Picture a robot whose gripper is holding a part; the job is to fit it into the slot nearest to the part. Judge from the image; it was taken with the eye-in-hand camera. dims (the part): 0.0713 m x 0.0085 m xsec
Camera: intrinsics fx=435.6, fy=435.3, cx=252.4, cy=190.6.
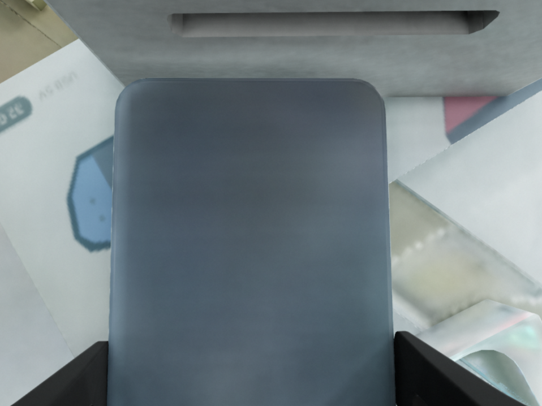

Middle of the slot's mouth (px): [329, 24]
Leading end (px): [250, 80]
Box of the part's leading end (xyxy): [131, 75, 366, 85]
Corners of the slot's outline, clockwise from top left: [164, 13], [505, 10], [477, 34], [174, 37]
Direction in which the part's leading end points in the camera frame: [0.00, -1.00, 0.10]
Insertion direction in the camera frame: [-0.01, -1.00, 0.08]
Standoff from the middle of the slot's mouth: 7.6 mm
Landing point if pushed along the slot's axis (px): [250, 53]

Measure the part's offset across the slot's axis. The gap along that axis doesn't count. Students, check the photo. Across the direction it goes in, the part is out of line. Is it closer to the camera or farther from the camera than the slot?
Farther

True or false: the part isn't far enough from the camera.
False

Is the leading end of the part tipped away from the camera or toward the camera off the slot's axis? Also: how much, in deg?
1° away
